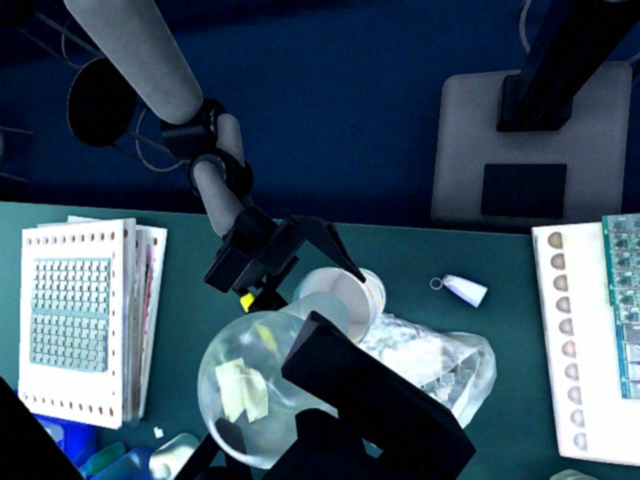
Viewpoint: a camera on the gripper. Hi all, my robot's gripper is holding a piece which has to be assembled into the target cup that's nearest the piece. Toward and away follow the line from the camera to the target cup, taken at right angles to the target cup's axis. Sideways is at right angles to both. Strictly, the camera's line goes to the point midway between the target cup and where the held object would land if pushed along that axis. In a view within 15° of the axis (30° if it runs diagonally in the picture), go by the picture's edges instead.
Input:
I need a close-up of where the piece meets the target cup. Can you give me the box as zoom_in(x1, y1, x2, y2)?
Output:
zoom_in(90, 160, 410, 480)
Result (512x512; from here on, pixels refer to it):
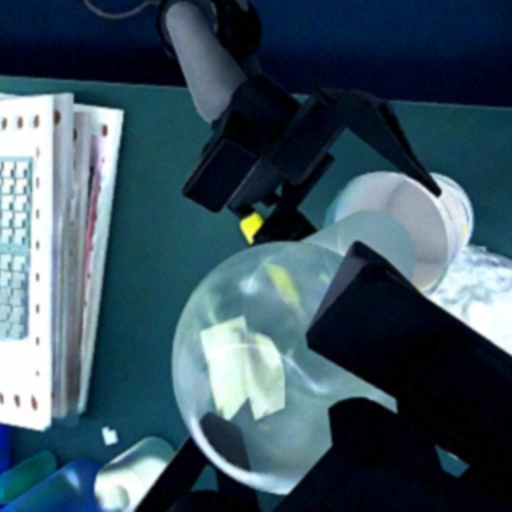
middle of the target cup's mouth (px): (382, 240)
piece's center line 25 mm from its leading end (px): (361, 266)
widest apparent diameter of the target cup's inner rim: 134 px
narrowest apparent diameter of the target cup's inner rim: 123 px
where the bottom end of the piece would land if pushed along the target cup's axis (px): (384, 246)
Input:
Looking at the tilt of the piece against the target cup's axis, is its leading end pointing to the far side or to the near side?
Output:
far side
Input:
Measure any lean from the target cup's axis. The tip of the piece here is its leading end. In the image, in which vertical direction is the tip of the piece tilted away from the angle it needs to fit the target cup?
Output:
Up
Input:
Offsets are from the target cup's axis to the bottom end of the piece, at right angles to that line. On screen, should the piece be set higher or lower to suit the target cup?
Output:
higher
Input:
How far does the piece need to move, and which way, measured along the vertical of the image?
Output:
3.6 mm toward the top
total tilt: 9.0°
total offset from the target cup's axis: 3.7 mm
